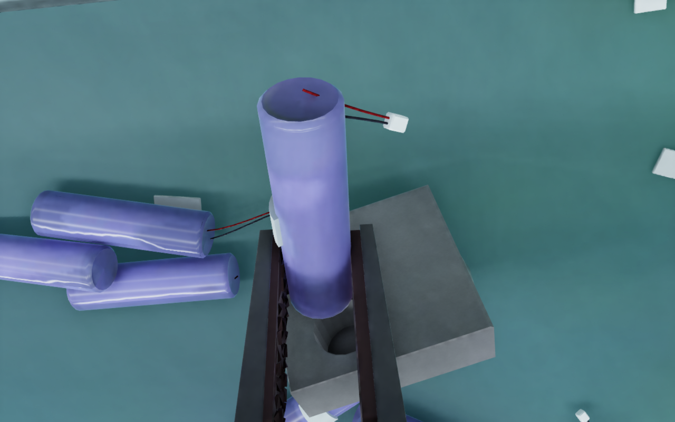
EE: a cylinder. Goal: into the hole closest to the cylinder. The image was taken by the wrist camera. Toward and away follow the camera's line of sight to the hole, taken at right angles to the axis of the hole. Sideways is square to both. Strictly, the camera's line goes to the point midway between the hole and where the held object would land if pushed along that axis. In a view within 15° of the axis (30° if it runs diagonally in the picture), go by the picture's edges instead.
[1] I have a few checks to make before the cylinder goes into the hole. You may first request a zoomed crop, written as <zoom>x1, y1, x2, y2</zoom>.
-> <zoom>140, 70, 460, 390</zoom>
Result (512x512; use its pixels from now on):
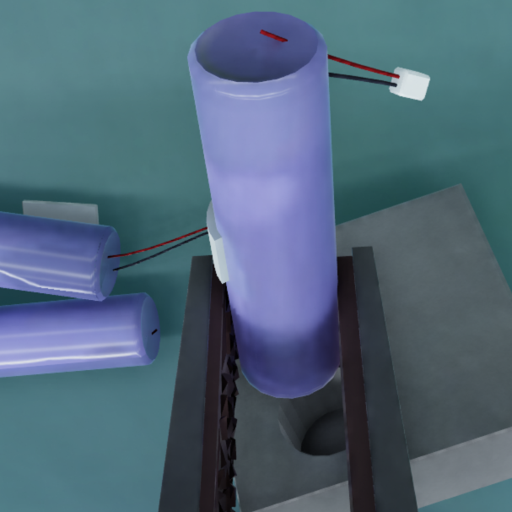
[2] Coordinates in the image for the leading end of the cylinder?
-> (290, 359)
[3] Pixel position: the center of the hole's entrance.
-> (325, 409)
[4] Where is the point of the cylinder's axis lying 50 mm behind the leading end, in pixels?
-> (268, 146)
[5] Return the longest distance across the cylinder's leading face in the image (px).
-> 101 px
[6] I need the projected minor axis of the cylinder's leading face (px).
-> 81 px
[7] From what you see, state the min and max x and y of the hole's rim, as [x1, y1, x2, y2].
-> [278, 366, 372, 455]
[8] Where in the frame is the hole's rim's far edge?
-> (306, 372)
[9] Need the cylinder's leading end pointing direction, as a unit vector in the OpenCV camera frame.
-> [0.04, 0.70, 0.71]
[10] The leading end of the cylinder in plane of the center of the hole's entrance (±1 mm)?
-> No
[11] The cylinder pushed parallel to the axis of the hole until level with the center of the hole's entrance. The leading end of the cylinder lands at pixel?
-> (313, 404)
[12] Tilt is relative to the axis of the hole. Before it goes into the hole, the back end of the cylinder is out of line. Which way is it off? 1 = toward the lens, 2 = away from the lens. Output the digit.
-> 2
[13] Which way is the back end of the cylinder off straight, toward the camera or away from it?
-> Away from the camera, by 2°.
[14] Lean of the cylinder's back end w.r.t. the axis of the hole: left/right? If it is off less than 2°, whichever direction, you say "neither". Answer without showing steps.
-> Right
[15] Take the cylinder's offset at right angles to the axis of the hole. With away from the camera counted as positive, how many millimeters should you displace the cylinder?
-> -2.3 mm
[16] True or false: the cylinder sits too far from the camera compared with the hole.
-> True
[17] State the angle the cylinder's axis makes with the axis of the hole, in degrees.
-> 13°
